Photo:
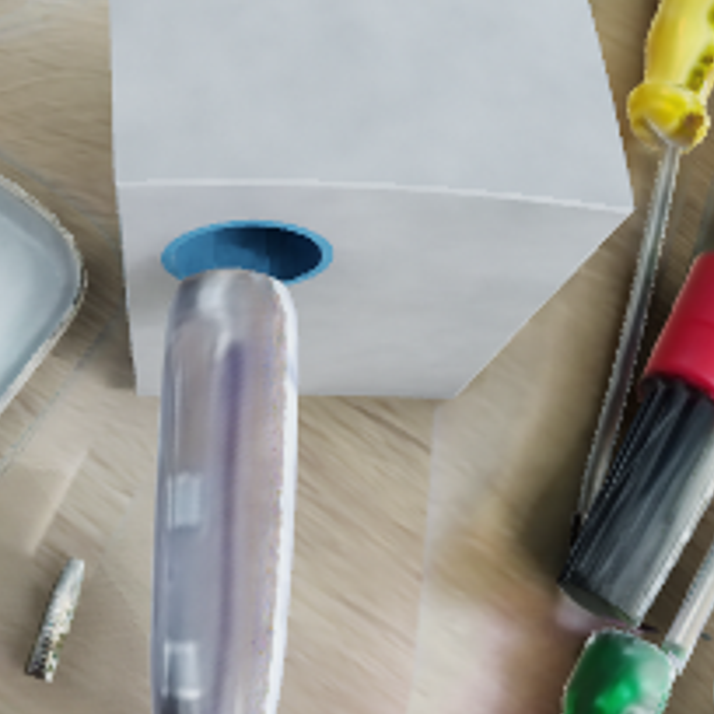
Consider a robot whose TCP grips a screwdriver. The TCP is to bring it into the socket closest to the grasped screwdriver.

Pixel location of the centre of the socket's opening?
(247, 258)
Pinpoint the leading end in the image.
(232, 282)
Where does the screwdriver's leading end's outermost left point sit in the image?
(175, 281)
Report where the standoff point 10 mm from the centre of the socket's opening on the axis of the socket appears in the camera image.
(251, 326)
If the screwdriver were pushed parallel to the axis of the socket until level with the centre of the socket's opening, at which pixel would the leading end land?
(231, 258)
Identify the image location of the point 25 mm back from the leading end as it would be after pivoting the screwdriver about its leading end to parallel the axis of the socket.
(241, 465)
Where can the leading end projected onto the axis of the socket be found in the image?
(249, 282)
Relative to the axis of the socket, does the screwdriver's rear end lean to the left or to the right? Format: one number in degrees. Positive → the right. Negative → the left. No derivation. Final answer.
-4
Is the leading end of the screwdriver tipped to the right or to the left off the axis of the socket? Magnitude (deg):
4 degrees right
